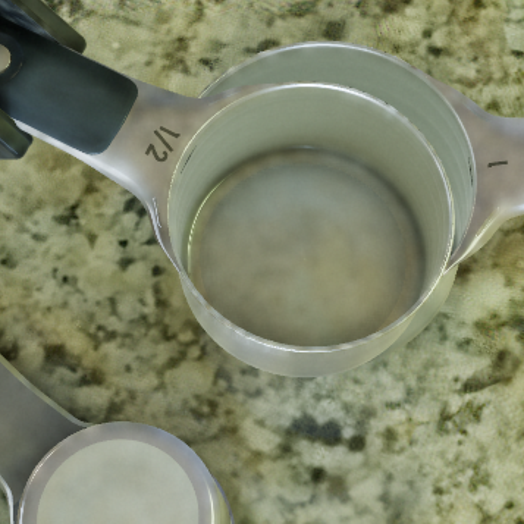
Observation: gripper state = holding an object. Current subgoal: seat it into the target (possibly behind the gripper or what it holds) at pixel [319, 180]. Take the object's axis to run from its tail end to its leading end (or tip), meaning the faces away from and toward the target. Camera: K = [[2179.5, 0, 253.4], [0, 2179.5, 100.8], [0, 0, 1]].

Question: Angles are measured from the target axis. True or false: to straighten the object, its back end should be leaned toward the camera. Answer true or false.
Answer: false

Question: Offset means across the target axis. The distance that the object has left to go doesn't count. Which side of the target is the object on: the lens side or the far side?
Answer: the lens side

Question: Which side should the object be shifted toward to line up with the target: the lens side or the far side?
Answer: the far side
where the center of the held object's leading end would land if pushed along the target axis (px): (304, 269)
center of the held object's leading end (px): (302, 259)
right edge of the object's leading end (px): (424, 249)
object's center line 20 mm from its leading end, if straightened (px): (298, 229)
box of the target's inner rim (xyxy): [168, 45, 473, 323]
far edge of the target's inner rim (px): (302, 45)
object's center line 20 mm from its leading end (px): (306, 233)

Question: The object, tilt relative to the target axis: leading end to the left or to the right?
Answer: left

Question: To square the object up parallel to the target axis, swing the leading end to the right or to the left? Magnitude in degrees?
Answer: 6 degrees right
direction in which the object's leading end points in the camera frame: [-0.03, 0.41, 0.91]
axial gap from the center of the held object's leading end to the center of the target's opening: 6.4 mm
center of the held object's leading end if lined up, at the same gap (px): (318, 170)
